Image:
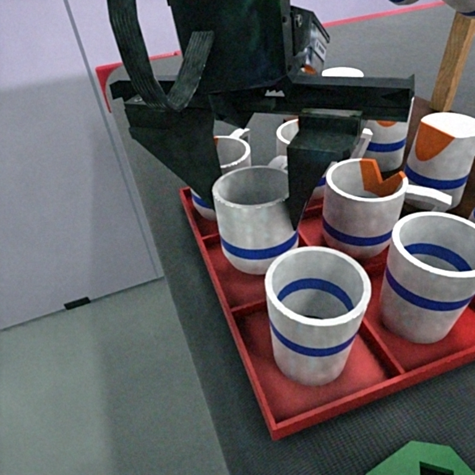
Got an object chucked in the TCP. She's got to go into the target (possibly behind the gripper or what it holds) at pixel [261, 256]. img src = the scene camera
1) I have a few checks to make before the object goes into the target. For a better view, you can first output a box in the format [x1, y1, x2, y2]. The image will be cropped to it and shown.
[120, 180, 380, 440]
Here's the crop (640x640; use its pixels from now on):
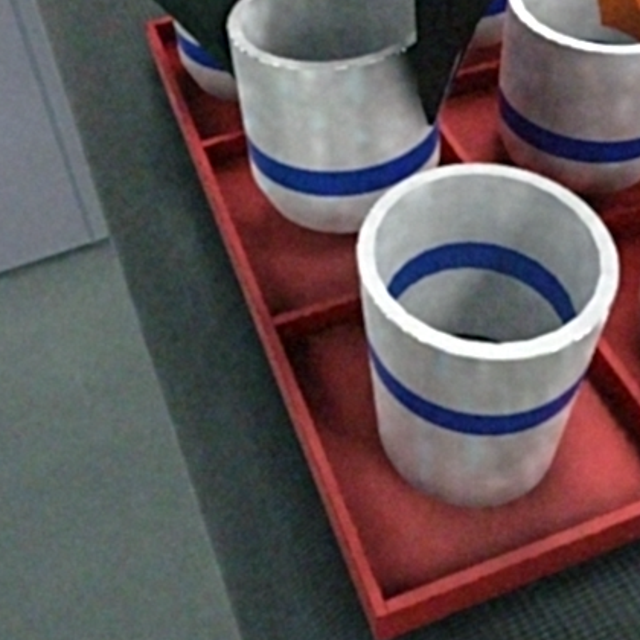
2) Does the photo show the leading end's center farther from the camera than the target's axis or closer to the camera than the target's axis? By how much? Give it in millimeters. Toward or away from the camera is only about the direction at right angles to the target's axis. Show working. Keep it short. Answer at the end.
Leading end at [346, 178], target at [348, 189]
Gap along the axis ≈ 5.4 mm
Pushed straight in, it lands at [347, 191]
Its miss has a component of 2.2 px closer to the camera
Scale that way ≈ 2.29 px/mm
Offset = 2.2 / 2.29 = 1.0 mm
Final answer: closer, 1.0 mm
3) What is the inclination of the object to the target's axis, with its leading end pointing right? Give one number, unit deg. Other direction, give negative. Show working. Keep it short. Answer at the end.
Leading end at [346, 178]
50 mm back along its center line: [333, 37]
If it were straight, that would be at [340, 45]
The difference has a component of 6.7 px left
At about 3.71 px/mm, that's 6.7 / 3.71 = 1.8 mm
Its top leans asin(1.8 / 50) = 2° that way, so its leading end points right
Final answer: 2
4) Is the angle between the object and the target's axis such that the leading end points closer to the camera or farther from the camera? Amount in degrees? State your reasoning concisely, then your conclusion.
Leading end at [346, 178]
50 mm back along its center line: [333, 37]
If it were straight, that would be at [340, 45]
The difference has a component of 8.9 px farther from the camera
At about 2.17 px/mm, that's 8.9 / 2.17 = 4.1 mm
Its top leans asin(4.1 / 50) = 5° that way, so its leading end points closer to the camera
Final answer: closer, 5°
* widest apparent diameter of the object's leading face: 161 px
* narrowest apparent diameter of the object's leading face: 103 px
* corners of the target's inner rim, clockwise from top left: [201, 146], [410, 88], [519, 238], [270, 318]
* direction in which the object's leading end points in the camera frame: [0.11, 0.79, 0.60]
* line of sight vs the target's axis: 45°
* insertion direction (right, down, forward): [0.07, 0.74, 0.67]
